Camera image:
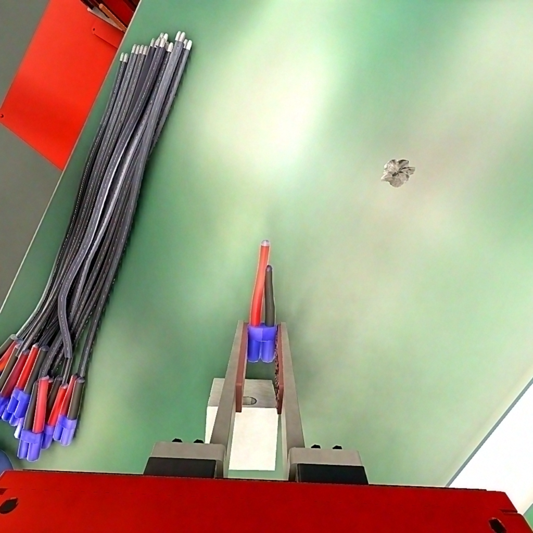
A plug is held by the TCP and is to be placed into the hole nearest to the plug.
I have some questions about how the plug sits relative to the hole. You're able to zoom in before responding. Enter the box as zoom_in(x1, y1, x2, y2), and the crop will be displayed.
zoom_in(170, 270, 350, 450)
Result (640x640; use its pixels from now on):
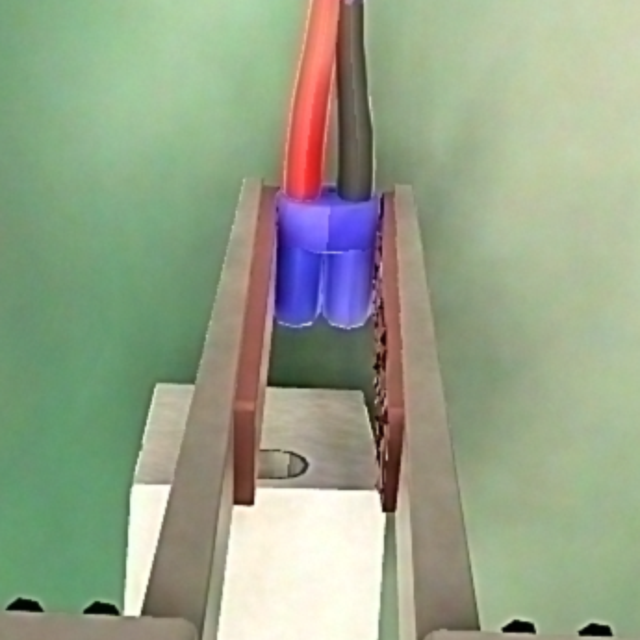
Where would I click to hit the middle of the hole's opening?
(247, 463)
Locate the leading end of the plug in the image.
(320, 315)
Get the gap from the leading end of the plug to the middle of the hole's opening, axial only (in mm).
24.0 mm
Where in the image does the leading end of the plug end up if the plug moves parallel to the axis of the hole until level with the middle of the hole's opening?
(312, 446)
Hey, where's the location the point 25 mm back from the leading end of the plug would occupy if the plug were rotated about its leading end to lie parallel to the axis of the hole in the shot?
(329, 177)
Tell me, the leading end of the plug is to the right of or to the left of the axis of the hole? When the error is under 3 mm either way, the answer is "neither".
right
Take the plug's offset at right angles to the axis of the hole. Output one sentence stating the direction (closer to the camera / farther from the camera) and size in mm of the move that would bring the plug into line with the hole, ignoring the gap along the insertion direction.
Move it 8.1 mm closer to the camera.
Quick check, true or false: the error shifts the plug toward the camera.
False
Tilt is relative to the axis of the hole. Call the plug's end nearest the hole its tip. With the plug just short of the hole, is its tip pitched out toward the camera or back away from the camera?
Back away from the camera
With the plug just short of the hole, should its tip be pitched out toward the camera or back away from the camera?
Out toward the camera
